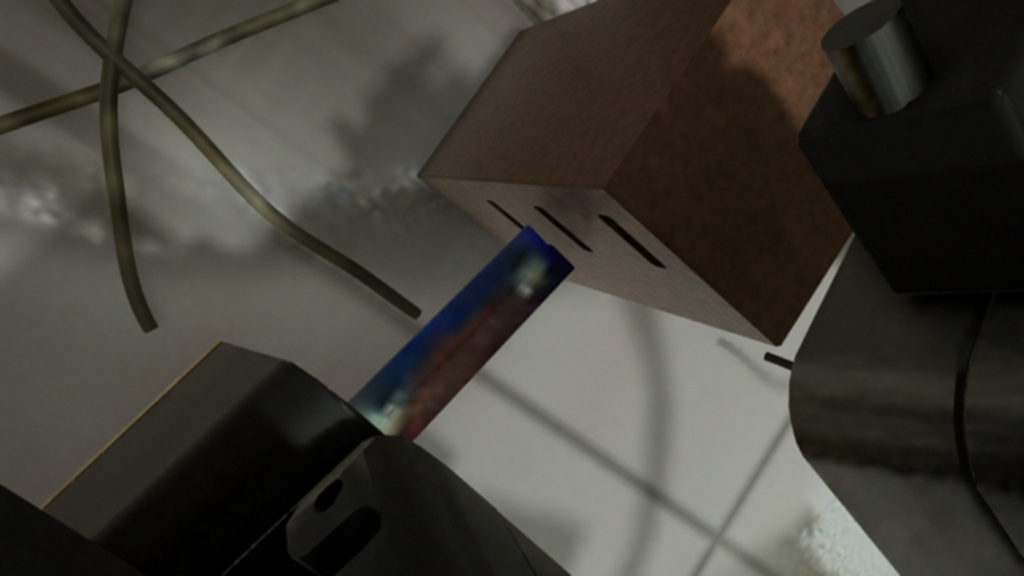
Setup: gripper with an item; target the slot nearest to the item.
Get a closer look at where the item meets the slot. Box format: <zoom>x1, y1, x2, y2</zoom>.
<zoom>340, 200, 650, 510</zoom>
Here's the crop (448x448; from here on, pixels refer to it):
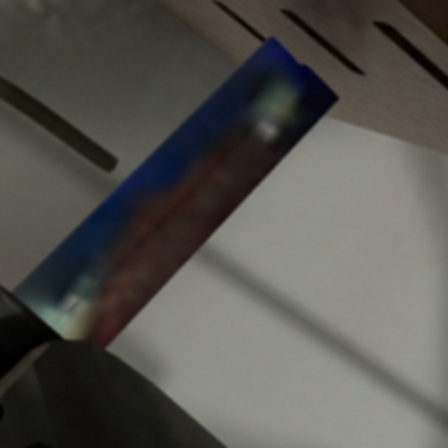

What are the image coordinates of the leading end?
(307, 65)

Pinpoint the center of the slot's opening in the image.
(323, 42)

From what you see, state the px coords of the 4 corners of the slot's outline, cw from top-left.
(276, 8), (290, 10), (369, 77), (353, 73)

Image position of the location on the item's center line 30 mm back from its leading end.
(127, 250)

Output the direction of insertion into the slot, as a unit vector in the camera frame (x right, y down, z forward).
[0.56, -0.82, 0.11]

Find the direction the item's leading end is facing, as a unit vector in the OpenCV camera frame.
[0.69, -0.72, 0.08]

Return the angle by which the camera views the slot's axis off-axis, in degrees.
78°

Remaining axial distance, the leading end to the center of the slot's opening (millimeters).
2.9 mm

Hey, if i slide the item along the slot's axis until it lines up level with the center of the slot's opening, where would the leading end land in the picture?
(320, 45)

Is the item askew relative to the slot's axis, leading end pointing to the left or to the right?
right

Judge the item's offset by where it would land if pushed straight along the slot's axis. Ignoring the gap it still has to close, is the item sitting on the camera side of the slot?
No

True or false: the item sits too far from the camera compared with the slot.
True

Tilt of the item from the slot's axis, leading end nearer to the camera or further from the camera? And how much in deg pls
nearer, 1°

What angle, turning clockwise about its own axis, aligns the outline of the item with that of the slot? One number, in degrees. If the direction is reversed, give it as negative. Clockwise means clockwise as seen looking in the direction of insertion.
8

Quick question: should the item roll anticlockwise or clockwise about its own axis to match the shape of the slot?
clockwise
